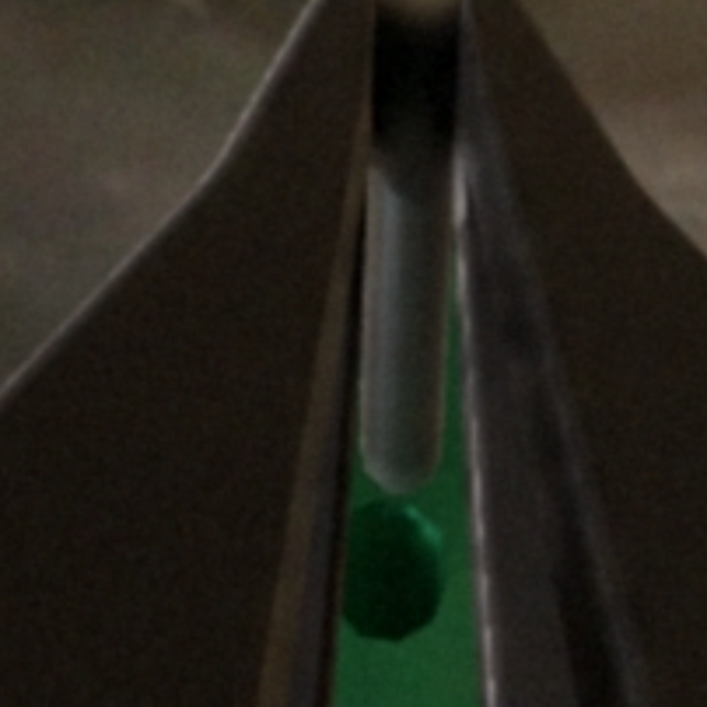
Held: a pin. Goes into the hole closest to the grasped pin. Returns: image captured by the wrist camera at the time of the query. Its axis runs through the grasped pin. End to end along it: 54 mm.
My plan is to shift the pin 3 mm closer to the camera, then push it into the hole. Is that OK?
Yes. It's already straight, so go ahead.
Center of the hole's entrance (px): (385, 568)
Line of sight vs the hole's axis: 31 degrees
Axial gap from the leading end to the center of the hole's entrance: 10 mm
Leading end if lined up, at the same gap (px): (388, 496)
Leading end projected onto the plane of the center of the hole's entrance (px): (397, 531)
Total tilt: 1 degree
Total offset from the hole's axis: 3 mm
